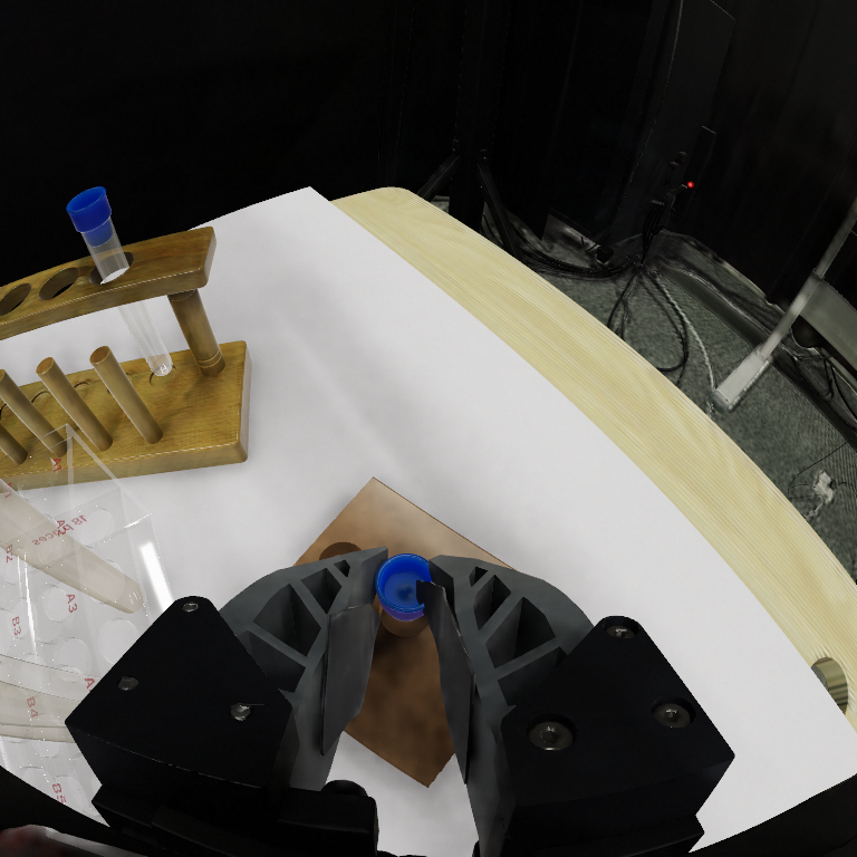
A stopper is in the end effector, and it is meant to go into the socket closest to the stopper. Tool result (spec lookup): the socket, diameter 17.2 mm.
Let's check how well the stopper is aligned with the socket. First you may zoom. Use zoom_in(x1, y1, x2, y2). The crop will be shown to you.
zoom_in(360, 560, 480, 680)
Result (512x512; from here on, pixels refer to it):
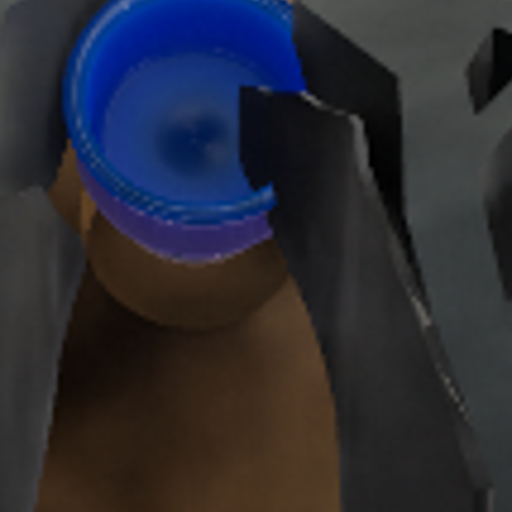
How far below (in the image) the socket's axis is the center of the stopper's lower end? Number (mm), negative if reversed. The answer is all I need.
1.0
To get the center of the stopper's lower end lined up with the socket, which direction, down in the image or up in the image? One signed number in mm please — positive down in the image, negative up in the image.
-1.0
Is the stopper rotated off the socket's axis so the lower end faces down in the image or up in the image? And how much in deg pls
down, 4.6°
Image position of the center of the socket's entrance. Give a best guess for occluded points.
(193, 219)
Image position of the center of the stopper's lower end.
(194, 189)
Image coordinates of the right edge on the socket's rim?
(305, 221)
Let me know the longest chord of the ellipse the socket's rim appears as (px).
225 px
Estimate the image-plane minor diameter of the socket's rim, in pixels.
213 px
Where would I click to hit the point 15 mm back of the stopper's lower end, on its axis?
(199, 118)
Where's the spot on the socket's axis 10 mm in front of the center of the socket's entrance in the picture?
(194, 191)
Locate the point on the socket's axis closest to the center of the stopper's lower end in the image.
(195, 175)
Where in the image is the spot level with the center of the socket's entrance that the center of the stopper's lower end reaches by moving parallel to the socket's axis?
(192, 232)
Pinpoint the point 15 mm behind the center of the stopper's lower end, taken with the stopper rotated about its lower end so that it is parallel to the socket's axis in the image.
(196, 136)
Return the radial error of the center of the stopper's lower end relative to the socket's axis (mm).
1.0 mm
